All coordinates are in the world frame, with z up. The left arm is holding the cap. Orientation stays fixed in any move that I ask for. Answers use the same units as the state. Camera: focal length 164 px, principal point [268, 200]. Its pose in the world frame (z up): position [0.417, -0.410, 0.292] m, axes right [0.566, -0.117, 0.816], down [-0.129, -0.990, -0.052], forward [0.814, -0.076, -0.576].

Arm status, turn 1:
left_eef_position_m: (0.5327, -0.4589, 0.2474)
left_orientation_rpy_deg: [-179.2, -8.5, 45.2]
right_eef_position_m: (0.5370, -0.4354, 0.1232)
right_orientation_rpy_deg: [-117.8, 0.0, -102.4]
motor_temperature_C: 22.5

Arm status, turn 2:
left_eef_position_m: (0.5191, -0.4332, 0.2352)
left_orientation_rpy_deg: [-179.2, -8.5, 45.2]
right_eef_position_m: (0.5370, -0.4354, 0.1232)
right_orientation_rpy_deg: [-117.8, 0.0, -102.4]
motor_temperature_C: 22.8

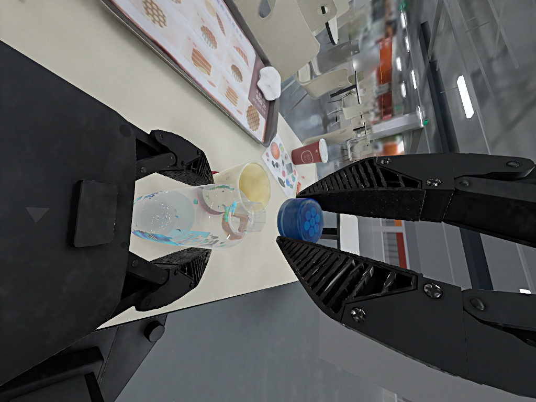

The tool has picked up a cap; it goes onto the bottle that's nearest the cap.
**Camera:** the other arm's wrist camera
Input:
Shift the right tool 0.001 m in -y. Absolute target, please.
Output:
(0.5370, -0.4364, 0.1232)
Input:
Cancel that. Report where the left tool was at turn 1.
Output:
(0.5327, -0.4589, 0.2474)
